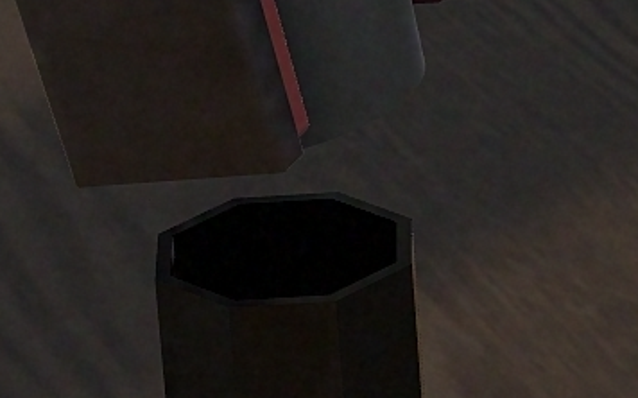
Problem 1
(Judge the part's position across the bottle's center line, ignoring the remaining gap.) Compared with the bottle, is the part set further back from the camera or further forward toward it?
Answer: Further forward
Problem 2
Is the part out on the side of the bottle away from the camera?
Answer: No
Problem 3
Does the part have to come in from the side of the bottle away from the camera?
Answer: No
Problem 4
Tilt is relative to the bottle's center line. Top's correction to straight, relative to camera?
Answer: 3° toward the camera.
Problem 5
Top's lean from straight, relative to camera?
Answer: 3° away from the camera.
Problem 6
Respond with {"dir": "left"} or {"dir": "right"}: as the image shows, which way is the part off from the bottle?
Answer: {"dir": "left"}
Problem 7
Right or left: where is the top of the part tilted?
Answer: left
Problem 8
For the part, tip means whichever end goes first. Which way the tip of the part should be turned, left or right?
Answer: It should be turned to the left.
